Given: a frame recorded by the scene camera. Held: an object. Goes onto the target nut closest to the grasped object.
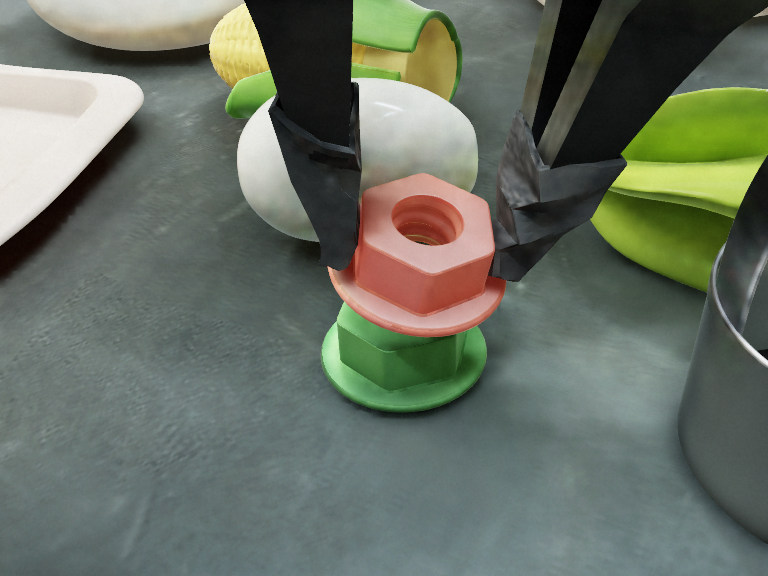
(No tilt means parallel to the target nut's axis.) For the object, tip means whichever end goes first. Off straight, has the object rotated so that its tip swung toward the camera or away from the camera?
Away from the camera

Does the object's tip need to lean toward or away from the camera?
It needs to lean toward the camera.

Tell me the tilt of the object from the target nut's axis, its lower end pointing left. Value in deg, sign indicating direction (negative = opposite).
10

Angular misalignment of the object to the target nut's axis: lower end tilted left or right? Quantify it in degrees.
10 degrees left

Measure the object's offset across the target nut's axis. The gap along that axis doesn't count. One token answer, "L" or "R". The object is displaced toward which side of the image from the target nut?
R

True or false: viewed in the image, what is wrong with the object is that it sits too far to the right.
True

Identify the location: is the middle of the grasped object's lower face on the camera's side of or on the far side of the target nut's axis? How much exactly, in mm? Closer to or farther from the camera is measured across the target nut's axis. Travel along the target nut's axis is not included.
0.6 mm to the camera's side

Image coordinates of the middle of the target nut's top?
[401, 305]

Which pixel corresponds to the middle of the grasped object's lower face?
[416, 269]

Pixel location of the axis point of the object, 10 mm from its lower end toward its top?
[425, 232]

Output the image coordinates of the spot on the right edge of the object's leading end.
[504, 277]

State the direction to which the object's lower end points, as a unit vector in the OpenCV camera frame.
[-0.13, 0.67, 0.73]

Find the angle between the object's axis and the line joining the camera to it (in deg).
45

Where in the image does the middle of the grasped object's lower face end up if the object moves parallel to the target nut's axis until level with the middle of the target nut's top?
[417, 307]

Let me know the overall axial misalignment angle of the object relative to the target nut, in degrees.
14
